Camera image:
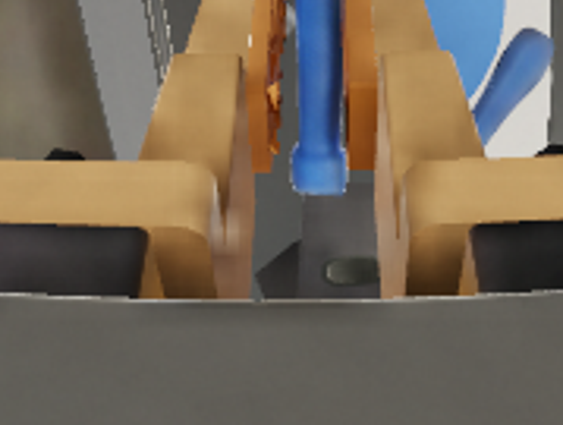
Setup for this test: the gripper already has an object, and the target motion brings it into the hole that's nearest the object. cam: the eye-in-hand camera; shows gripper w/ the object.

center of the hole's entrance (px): (354, 270)
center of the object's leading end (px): (319, 194)
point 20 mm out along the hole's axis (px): (352, 193)
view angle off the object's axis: 52°
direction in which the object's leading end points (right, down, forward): [0.00, 0.88, 0.47]
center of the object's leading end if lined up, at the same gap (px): (352, 191)
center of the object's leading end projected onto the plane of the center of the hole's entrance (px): (324, 273)
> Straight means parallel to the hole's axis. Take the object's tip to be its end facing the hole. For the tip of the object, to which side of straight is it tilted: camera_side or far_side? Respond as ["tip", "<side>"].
["tip", "camera_side"]
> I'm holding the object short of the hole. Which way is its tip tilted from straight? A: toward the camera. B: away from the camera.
A
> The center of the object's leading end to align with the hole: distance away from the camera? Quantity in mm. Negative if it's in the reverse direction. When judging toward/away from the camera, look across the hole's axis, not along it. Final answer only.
0.3
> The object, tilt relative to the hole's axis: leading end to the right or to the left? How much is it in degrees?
left, 1°
